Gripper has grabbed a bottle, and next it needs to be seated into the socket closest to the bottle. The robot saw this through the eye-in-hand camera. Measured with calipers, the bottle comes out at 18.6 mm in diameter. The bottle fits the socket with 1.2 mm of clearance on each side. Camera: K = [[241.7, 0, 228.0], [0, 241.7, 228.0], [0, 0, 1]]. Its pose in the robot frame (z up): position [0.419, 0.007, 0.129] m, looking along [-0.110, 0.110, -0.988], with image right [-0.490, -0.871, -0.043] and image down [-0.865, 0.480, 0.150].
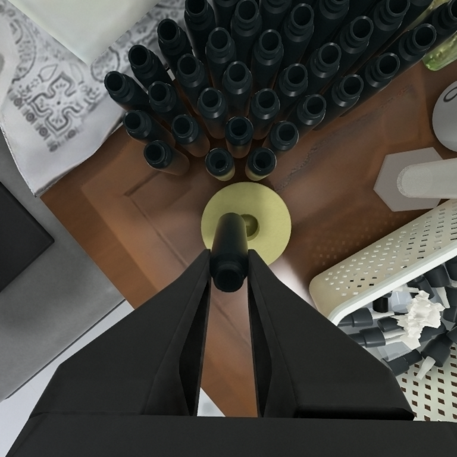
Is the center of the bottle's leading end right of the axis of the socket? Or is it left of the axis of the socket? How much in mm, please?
left, 10.3 mm

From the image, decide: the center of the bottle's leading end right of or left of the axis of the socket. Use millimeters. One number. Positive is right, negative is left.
-10.3

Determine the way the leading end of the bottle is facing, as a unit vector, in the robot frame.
[0.20, -0.10, -0.98]

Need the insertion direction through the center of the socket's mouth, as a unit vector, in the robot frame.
[0.00, 0.00, -1.00]

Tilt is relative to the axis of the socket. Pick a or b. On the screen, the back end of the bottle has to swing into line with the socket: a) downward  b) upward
b

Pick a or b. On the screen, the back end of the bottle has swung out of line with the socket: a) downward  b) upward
a

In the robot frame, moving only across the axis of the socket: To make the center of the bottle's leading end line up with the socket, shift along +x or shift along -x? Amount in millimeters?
-x, 9.5 mm

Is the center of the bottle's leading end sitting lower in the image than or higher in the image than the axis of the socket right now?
higher

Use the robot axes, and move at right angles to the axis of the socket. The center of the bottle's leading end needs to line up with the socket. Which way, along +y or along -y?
-y

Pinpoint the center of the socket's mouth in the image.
(245, 227)

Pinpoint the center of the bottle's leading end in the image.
(231, 225)

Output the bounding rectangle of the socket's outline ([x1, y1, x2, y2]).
[231, 213, 259, 241]

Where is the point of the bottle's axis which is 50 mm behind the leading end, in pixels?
(229, 263)

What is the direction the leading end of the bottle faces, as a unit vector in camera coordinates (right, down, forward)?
[0.03, -0.36, 0.93]

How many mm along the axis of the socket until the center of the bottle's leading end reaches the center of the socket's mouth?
Can't tell exactly when looking along the axis: about 11 to 30 mm. A side view would settle it.

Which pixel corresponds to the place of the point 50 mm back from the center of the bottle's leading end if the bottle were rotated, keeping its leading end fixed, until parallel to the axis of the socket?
(227, 241)

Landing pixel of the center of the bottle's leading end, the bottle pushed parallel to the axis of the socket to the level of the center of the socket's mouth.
(232, 221)

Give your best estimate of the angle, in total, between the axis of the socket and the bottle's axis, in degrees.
13 degrees
